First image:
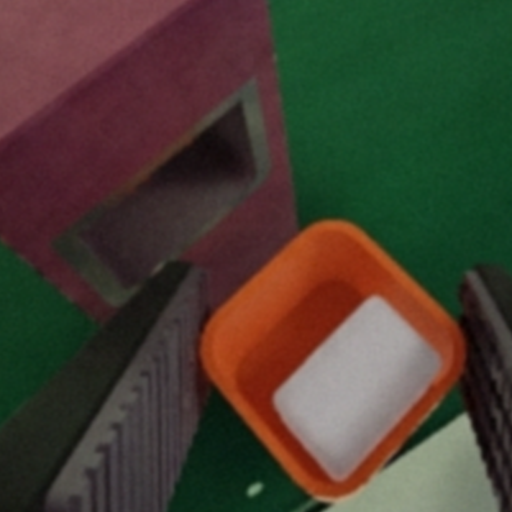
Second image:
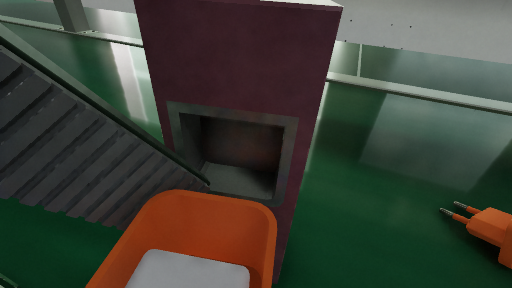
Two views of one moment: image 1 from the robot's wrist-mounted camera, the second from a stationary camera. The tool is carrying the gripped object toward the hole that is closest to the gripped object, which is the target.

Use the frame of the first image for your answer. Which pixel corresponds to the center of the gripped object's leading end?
(268,295)
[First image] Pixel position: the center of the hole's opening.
(180,202)
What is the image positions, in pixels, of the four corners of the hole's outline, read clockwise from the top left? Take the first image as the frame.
(75,235), (241,99), (259,178), (127,293)
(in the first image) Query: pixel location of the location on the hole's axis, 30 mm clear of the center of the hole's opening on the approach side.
(295,328)
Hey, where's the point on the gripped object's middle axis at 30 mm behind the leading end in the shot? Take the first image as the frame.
(391,428)
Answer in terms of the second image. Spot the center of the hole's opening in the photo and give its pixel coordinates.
(231,160)
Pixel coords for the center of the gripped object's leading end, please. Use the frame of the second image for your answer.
(219,231)
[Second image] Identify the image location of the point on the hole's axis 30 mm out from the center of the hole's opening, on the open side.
(199,238)
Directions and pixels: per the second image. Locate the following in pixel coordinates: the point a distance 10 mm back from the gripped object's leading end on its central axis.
(208,264)
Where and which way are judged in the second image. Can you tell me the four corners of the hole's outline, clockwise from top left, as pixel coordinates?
(178,112), (285,126), (274,200), (190,186)
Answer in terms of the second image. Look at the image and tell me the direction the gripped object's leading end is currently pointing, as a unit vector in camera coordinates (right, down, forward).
[0.16, -0.57, 0.81]
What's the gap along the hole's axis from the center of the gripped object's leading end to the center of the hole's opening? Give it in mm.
20.4 mm
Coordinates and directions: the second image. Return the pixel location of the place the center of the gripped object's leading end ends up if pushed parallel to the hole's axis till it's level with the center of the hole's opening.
(235,183)
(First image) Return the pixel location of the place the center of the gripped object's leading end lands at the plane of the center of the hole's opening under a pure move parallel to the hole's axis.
(197,217)
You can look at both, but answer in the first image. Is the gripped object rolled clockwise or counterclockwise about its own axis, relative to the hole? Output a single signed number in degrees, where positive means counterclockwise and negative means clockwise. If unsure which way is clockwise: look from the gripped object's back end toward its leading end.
1
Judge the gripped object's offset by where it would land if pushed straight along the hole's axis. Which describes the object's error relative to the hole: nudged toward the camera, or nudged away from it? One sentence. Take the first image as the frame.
It's nudged away from the camera.
